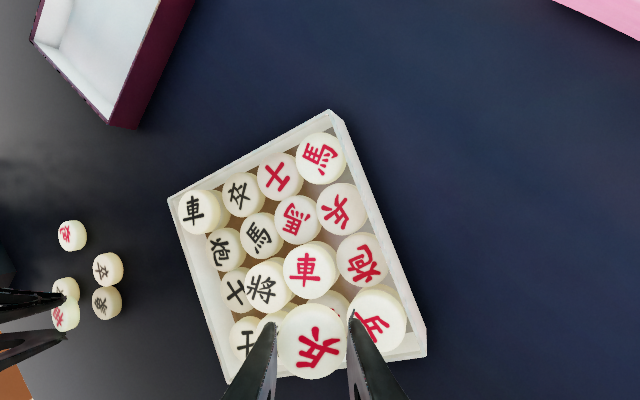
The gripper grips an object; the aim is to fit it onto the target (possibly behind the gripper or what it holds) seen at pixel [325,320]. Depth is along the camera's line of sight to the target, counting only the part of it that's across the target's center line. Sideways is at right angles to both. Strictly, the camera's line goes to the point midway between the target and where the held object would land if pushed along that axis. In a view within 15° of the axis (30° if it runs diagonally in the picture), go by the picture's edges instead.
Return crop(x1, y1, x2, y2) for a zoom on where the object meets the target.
crop(220, 210, 410, 400)
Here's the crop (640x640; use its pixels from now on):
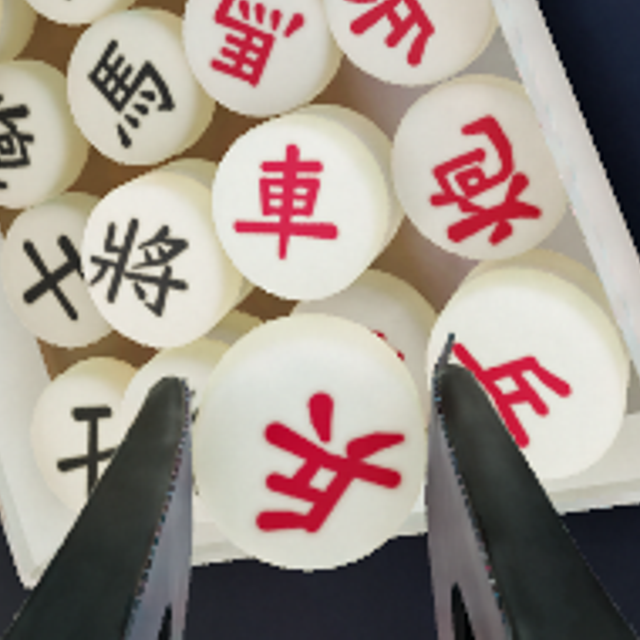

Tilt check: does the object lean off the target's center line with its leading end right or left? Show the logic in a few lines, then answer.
Leading end at (310, 416)
10 mm back along its center line: (309, 466)
If it were straight, that would be at (274, 464)
The difference has a component of 29.4 px right
At about 9.59 px/mm, that's 29.4 / 9.59 = 3.1 mm
Its tail end leans asin(3.1 / 10) = 18° that way, so its leading end points left
So: left

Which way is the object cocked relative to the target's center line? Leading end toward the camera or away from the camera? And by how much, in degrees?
away, 14 degrees

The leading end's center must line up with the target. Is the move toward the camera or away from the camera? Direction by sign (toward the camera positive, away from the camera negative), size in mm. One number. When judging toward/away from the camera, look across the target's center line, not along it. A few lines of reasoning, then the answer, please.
Leading end at (310, 416), target at (354, 371)
Gap along the axis ≈ 29.4 mm
Pushed straight on, it lands at (386, 313)
Its miss has a component of 64.4 px toward the camera
Scale that way ≈ 5.79 px/mm
Offset = 64.4 / 5.79 = 11.1 mm
So: -11.1
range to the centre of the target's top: 14.9 cm
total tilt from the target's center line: 22 degrees
